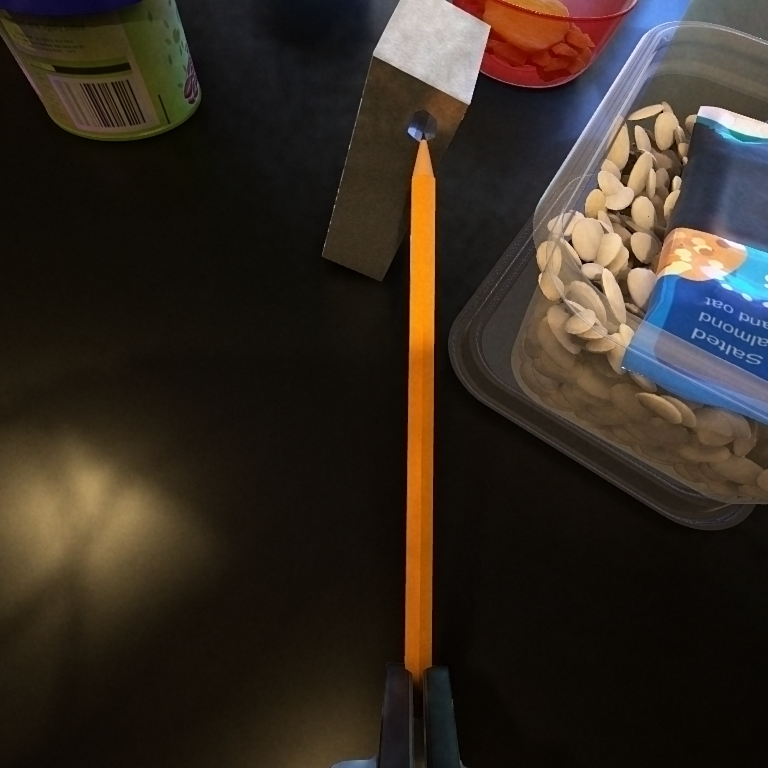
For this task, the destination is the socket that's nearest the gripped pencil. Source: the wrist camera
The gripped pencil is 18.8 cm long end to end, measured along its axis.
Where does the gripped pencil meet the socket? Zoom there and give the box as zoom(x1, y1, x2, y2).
zoom(320, 70, 500, 250)
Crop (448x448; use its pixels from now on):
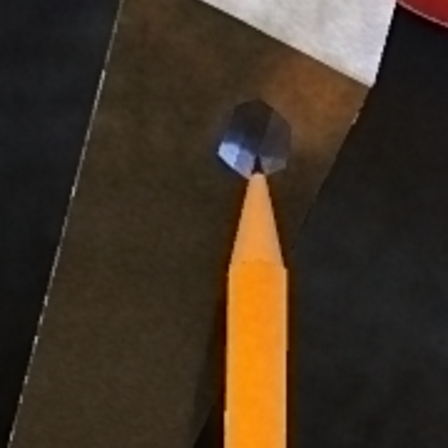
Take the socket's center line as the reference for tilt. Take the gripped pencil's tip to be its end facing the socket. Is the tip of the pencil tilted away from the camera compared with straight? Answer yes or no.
no
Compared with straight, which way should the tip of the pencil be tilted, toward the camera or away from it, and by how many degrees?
Away from the camera, 18°
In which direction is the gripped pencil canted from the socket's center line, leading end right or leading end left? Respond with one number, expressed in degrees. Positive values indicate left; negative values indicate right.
17
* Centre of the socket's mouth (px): (254, 140)
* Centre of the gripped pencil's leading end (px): (257, 156)
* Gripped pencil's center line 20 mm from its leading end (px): (256, 309)
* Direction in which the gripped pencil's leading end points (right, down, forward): [0.02, -0.99, 0.10]
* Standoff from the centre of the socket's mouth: 2.8 mm
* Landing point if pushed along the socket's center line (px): (262, 143)
